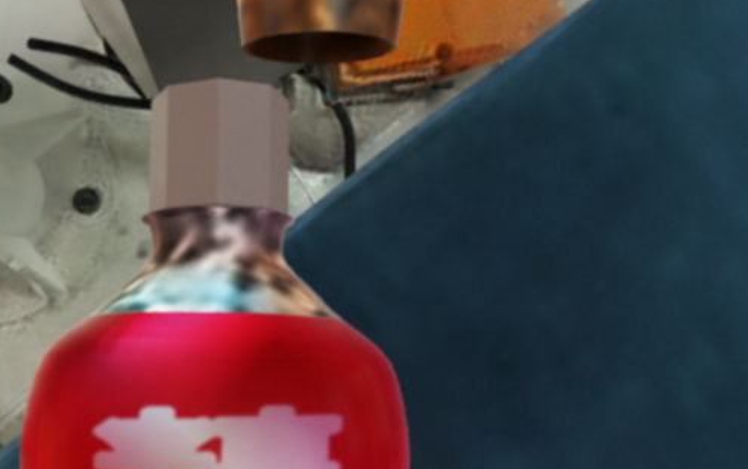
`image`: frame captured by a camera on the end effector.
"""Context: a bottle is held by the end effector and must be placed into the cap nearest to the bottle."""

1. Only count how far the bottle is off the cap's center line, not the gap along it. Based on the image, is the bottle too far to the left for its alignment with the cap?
Yes
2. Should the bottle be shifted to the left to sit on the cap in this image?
No
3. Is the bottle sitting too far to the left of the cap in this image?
Yes
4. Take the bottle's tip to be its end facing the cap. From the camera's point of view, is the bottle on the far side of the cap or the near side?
The near side
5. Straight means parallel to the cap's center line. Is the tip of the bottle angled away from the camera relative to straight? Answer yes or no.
yes
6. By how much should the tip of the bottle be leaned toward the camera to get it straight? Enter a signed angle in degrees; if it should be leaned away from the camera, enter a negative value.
8°
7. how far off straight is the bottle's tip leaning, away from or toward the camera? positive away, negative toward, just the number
+8°
